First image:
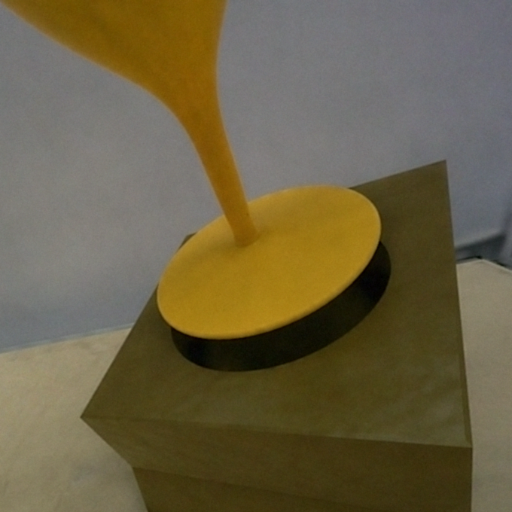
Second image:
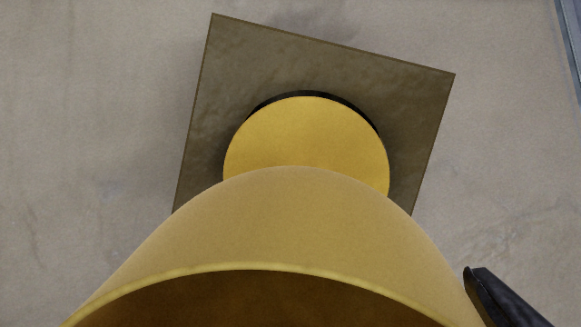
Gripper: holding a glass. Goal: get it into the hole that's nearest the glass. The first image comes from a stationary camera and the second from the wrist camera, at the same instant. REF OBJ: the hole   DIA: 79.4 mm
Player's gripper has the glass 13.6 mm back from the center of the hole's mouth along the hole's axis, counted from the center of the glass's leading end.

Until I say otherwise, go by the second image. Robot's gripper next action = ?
Swing the glass's tail end 3° up in the image, pivoting on its leading end. Then slide it straight in.
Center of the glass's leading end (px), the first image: (255, 258)
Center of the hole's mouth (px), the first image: (265, 289)
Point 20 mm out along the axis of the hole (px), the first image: (247, 244)
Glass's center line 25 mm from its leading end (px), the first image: (230, 194)
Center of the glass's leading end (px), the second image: (305, 178)
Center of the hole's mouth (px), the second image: (305, 172)
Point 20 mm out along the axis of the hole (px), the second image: (304, 182)
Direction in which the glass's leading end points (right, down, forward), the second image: [0.05, -0.27, 0.96]
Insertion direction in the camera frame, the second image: [0.07, -0.21, 0.97]
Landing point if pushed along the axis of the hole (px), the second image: (307, 171)
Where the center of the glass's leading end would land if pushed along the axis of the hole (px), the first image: (267, 288)
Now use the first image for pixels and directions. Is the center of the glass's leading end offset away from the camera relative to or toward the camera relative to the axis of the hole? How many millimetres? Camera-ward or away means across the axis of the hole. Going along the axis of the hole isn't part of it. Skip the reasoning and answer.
Away, 0.3 mm
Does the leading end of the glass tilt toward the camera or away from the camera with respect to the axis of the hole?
Away
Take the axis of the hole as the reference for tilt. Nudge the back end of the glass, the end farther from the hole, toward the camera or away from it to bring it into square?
Away from it
